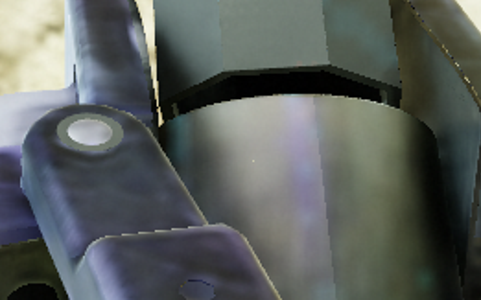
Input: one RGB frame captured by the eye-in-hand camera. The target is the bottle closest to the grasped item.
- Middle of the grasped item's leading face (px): (282, 155)
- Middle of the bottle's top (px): (279, 115)
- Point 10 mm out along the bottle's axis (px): (288, 206)
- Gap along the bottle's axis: 3.3 mm
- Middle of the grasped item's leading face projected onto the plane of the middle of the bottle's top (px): (279, 125)
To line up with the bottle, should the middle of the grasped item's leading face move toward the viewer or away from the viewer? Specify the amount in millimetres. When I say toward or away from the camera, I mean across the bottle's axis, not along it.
Toward, 3.2 mm
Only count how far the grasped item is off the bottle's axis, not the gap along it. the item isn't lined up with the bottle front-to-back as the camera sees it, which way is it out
back, away from the camera
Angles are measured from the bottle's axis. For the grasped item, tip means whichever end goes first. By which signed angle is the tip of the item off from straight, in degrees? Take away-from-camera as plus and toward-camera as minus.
+2°
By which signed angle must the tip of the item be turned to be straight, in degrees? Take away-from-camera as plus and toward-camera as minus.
-2°
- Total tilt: 2°
